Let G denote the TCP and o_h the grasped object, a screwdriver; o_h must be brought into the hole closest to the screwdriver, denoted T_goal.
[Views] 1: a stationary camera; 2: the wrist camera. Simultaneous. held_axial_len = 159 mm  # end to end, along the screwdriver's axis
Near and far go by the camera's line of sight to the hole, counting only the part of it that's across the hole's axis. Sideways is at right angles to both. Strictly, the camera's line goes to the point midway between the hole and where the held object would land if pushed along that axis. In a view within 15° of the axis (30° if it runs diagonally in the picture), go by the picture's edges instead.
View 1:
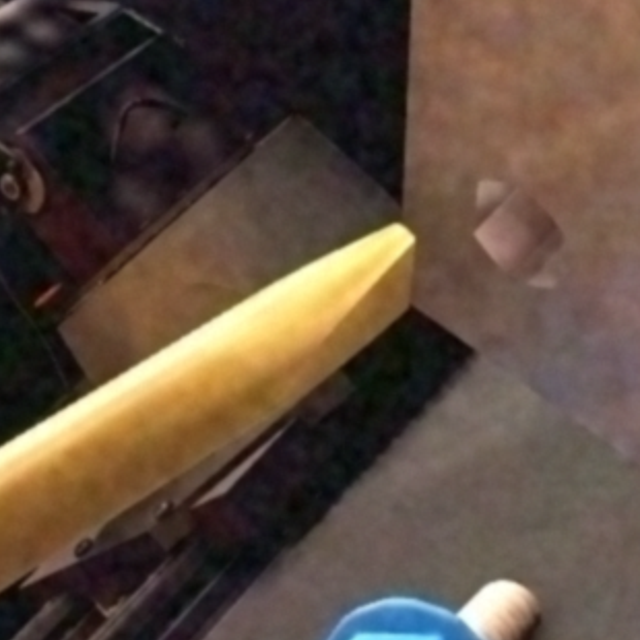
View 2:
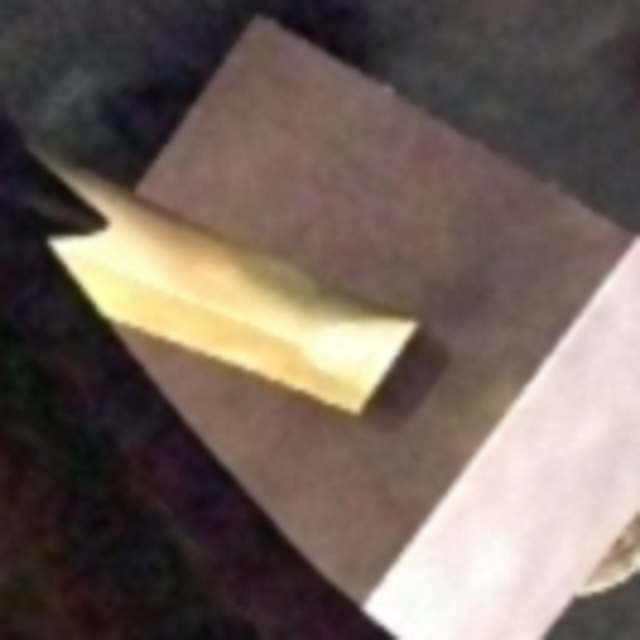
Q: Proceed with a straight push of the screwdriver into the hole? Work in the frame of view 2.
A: Not yet. Tilt the screwdriver's tail end 5 degrees up in the image and 11 degrees away from the camera, pivoting on its leading end. Move the screwdriver 0.76 cm away from the camera. Then slide it straight in.
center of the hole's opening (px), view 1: (517, 234)
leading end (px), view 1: (405, 264)
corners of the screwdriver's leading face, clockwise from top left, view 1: (399, 218), (419, 238), (412, 308), (393, 288)
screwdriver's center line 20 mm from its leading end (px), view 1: (257, 357)
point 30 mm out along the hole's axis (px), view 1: (342, 421)
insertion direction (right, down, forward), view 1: [0.64, -0.53, 0.56]
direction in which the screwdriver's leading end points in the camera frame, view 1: [0.78, -0.39, 0.49]
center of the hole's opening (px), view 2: (395, 372)
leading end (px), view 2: (379, 362)
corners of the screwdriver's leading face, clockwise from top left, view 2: (399, 306), (422, 322), (359, 417), (337, 400)
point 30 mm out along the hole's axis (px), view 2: (215, 268)
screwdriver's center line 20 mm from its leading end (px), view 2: (271, 317)
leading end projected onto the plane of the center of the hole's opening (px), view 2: (440, 397)
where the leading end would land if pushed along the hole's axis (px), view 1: (463, 206)
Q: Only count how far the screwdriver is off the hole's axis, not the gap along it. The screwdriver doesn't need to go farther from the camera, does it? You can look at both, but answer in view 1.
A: No, it doesn't.
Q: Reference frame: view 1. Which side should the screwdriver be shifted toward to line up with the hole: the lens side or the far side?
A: the lens side
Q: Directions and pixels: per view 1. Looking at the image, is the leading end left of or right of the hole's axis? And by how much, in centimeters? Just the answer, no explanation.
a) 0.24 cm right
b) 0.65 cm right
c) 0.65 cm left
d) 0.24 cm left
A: c
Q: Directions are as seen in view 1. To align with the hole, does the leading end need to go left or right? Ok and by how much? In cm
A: 0.65 cm right
